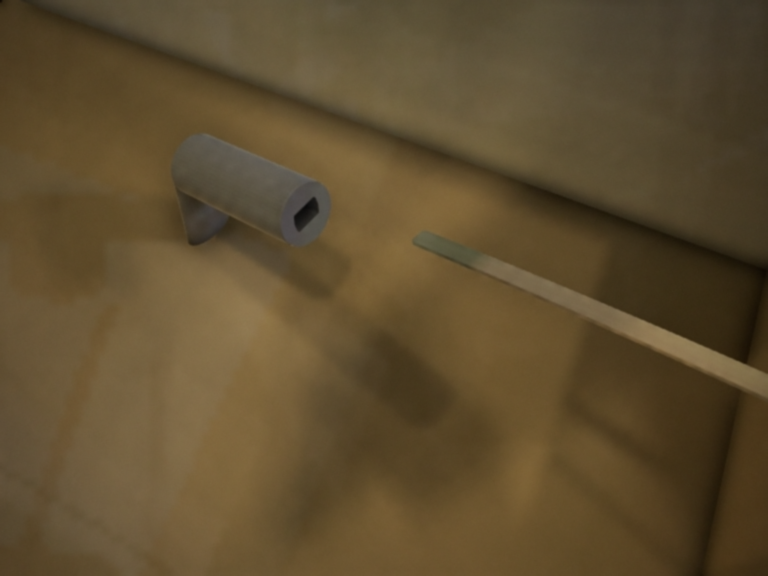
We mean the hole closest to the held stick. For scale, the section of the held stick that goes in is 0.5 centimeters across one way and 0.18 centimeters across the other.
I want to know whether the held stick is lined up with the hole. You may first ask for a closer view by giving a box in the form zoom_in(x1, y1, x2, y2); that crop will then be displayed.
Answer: zoom_in(260, 50, 560, 350)
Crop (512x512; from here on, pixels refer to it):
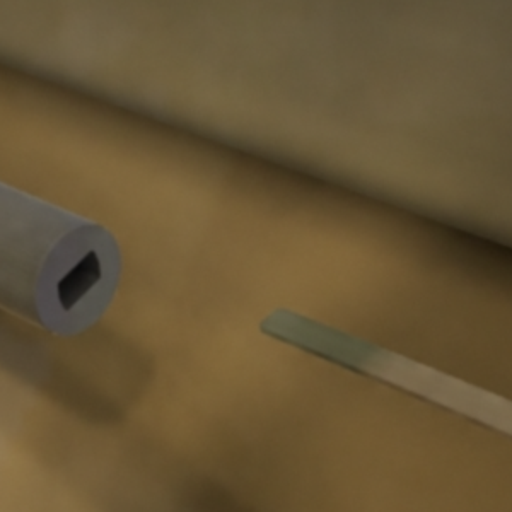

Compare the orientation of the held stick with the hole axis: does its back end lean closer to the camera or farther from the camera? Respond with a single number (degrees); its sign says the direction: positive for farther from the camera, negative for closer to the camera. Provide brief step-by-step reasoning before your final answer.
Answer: If it were straight, the held stick would be seen about 56° from end-on
It's seen about 48° from end-on
Its back end leans 56 - 48 = 8° closer to the camera, so its leading end points farther from the camera
Answer: -8

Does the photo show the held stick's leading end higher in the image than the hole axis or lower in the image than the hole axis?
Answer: higher

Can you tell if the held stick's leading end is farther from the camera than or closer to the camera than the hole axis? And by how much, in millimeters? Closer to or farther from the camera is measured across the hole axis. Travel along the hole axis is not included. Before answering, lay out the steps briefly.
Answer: Leading end at (269, 319), hole at (79, 280)
Gap along the axis ≈ 26.3 mm
Pushed straight in, it lands at (130, 258)
Its miss has a component of 37.4 px farther from the camera
Scale that way ≈ 4.65 px/mm
Offset = 37.4 / 4.65 = 8.0 mm
Answer: 8.0 mm farther

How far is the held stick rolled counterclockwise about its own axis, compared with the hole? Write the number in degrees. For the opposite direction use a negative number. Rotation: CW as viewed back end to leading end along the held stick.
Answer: -5

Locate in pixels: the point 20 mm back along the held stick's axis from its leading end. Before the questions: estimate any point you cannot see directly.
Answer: (379, 369)

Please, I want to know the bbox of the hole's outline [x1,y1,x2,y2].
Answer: [57, 250, 100, 310]

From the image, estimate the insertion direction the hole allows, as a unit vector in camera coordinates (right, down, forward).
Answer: [-0.74, -0.36, 0.57]

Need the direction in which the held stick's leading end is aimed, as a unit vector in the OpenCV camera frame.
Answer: [-0.66, -0.35, 0.67]

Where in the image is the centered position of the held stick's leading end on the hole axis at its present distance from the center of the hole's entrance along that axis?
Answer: (219, 345)
